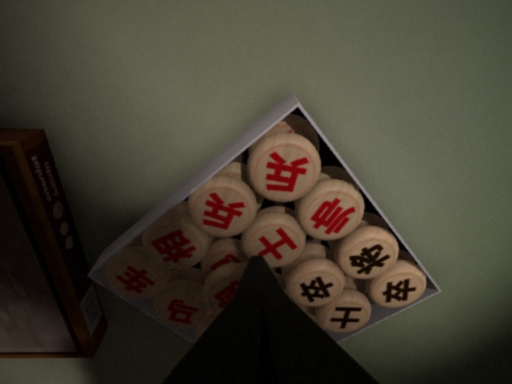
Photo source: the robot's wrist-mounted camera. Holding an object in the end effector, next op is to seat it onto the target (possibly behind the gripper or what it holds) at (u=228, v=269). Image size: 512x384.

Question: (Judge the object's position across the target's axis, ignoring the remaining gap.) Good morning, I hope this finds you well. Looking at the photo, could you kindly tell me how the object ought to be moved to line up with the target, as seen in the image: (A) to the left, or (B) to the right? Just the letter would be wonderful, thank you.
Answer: A

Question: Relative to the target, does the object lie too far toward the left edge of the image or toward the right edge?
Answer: It lies too far toward the right edge.

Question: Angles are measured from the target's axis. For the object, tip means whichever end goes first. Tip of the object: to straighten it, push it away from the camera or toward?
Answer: Toward

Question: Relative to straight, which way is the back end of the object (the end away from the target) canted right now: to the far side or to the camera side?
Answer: Camera side

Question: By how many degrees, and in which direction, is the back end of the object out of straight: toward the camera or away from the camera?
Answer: 7°, toward the camera
